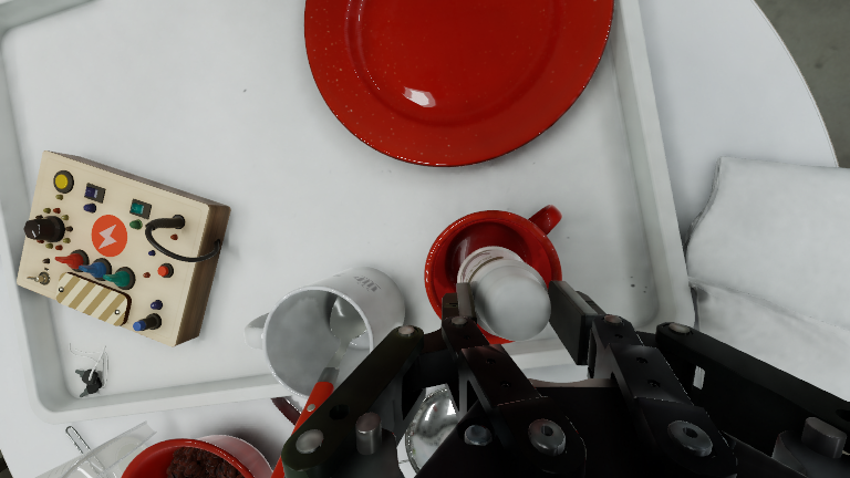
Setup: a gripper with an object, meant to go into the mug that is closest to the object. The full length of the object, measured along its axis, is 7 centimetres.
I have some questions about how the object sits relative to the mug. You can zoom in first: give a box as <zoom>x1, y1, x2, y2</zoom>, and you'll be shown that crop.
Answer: <zoom>390, 170, 590, 370</zoom>
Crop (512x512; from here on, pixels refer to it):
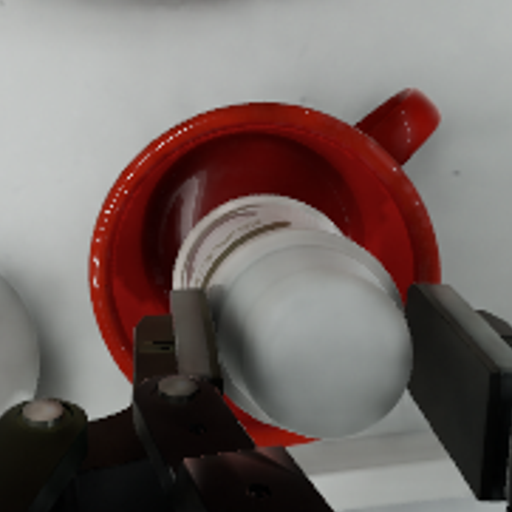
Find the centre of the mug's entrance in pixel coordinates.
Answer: [259, 278]
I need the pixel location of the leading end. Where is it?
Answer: [264, 286]
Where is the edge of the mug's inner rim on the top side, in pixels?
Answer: [260, 119]
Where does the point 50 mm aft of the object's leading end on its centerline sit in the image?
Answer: [306, 331]
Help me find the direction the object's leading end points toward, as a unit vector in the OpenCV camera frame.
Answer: [0.05, -0.04, 1.00]
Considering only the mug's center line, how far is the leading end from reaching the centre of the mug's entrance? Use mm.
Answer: Unclear from nearly end-on: about 8 to 32 mm. A look from the side would help.
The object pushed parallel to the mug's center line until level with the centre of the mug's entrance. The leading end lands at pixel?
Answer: [261, 277]
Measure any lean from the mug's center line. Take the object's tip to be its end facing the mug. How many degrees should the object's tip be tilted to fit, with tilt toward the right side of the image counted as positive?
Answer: 6°
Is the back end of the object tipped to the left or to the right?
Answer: right
